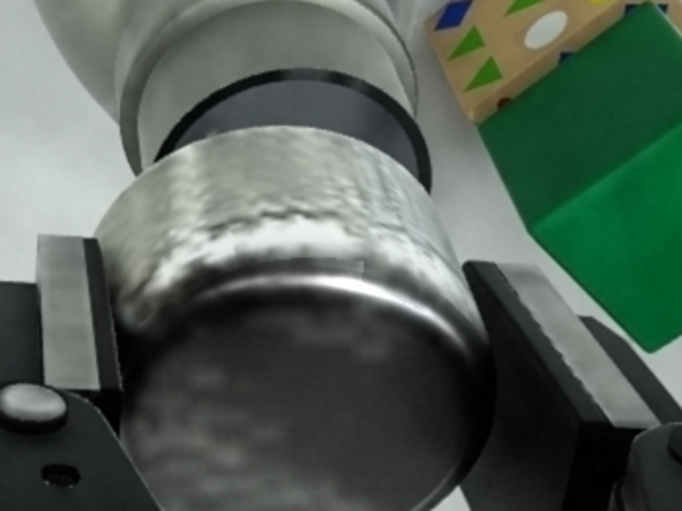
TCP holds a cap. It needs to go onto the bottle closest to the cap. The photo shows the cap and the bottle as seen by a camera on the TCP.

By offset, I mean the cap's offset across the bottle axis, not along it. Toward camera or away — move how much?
2.3 mm toward the camera.

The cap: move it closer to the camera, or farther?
Closer

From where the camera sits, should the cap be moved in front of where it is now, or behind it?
in front

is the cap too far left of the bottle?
yes

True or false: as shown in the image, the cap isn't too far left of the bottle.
False
